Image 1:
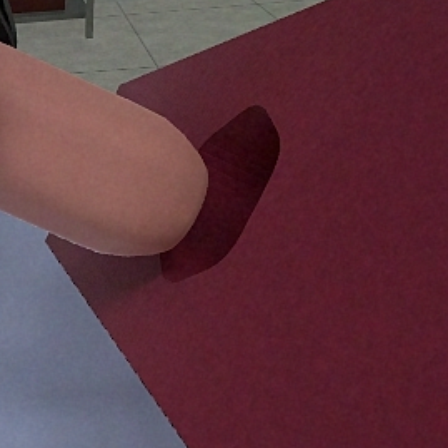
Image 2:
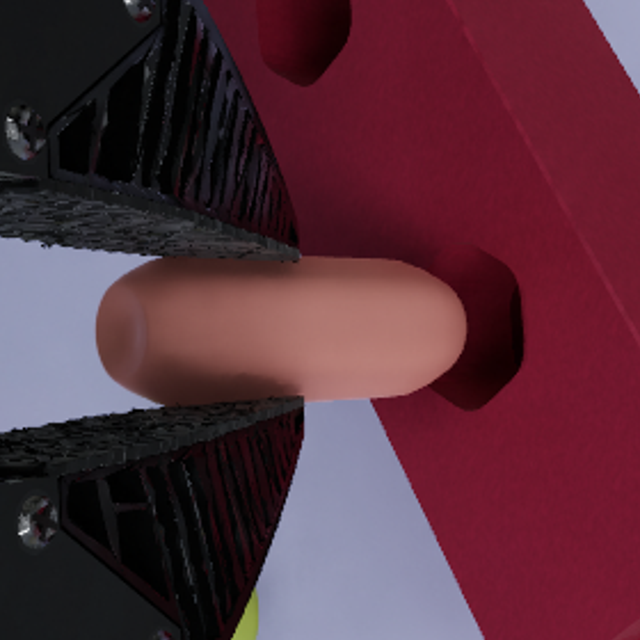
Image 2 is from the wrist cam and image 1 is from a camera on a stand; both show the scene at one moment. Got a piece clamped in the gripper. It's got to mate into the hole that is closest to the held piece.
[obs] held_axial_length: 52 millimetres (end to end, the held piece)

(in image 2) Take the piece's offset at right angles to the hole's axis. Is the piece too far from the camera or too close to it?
Too far from the camera, by 4 mm.
